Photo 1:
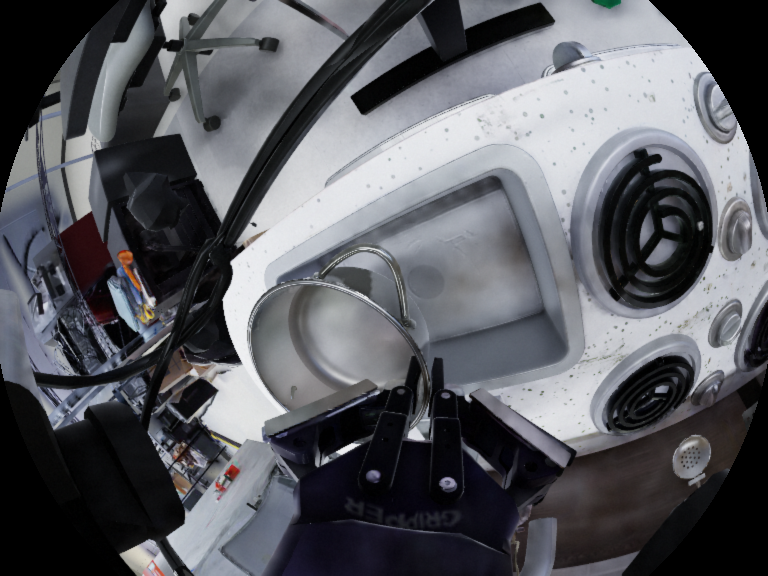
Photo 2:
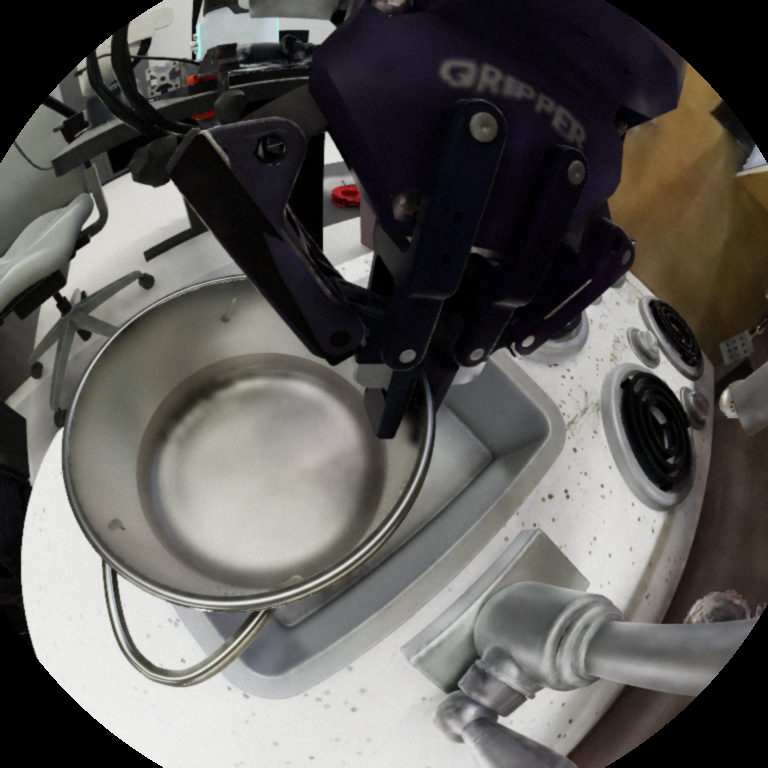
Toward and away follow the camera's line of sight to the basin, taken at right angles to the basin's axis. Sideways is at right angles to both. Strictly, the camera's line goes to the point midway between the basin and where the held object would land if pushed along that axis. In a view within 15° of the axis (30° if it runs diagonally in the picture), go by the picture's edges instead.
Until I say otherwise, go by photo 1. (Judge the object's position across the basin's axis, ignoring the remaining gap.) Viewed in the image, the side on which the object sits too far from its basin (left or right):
Left

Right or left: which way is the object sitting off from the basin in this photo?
left

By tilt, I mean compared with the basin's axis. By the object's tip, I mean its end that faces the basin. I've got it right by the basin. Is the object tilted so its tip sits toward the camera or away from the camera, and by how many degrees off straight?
Tip away from the camera, 9°

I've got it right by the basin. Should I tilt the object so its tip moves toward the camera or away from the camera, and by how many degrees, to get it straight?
Tip toward the camera, 9°

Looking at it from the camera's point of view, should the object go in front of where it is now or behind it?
front
